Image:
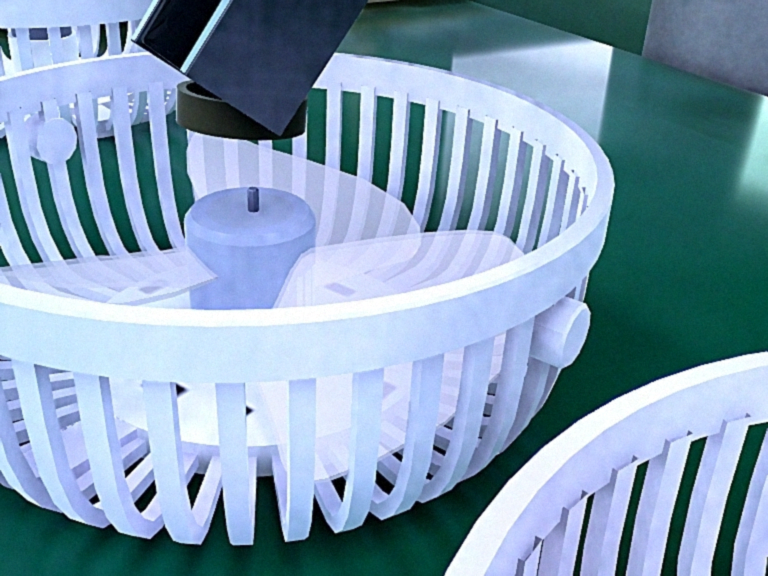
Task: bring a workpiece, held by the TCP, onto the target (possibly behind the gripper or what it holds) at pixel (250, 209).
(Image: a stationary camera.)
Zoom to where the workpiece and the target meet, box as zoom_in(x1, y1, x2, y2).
zoom_in(120, 60, 360, 300)
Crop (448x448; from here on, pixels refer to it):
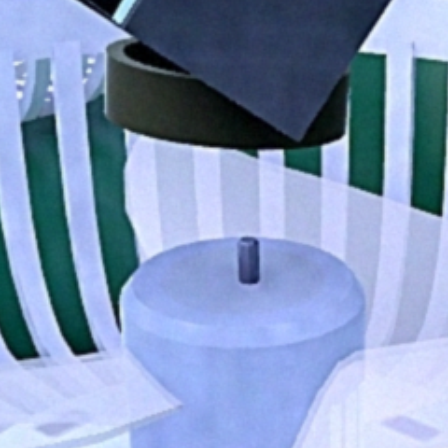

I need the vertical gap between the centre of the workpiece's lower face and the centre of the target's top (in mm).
19.9 mm

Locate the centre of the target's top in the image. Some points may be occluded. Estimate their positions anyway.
[242, 279]

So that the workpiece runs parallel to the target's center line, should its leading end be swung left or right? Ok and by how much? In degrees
Right, 5°

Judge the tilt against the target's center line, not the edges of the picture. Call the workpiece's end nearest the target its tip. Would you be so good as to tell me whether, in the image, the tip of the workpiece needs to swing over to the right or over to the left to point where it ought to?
It needs to swing 5° over to the right.

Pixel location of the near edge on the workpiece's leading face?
[228, 149]

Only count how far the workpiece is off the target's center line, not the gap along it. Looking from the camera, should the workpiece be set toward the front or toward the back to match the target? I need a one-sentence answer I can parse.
It should be set toward the front.

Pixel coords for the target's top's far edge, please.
[241, 234]

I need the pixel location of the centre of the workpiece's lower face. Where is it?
[227, 120]

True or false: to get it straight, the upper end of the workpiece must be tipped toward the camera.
True

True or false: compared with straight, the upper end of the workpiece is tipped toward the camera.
False

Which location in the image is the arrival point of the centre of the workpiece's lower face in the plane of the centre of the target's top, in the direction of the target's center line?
[232, 273]

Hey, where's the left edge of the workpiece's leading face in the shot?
[104, 111]

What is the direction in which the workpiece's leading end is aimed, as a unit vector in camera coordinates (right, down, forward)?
[-0.11, 0.92, 0.38]

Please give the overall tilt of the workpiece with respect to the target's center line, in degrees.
7°
